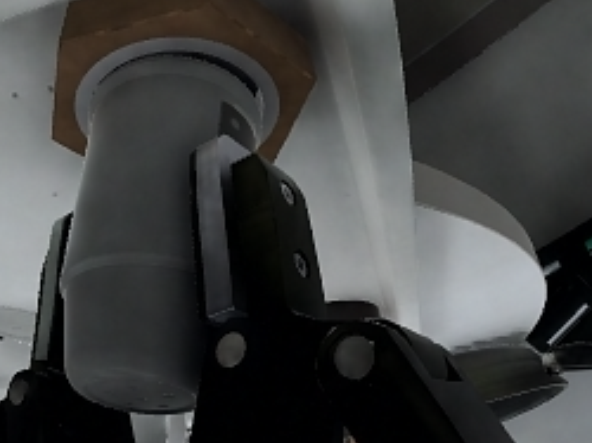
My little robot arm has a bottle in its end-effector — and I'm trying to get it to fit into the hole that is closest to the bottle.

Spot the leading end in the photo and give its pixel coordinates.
[174, 123]
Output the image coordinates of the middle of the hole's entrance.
[177, 115]
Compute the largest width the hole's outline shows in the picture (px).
173
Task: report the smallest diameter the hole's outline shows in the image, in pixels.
115
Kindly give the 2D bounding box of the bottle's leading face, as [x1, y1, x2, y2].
[89, 54, 261, 179]
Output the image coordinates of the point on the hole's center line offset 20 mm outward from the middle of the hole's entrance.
[177, 176]
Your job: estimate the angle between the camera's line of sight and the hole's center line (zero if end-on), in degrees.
48
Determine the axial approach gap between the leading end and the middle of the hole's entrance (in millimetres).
3.7
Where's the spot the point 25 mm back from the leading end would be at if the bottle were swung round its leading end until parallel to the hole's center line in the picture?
[174, 204]
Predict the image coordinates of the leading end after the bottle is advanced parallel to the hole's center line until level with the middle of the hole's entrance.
[174, 112]
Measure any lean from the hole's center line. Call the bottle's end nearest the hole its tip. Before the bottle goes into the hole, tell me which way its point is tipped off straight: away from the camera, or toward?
Away
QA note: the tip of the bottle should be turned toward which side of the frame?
Left
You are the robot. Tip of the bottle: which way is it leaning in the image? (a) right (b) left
a
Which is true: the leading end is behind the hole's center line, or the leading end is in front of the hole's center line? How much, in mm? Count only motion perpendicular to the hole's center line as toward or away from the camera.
0.9 mm in front
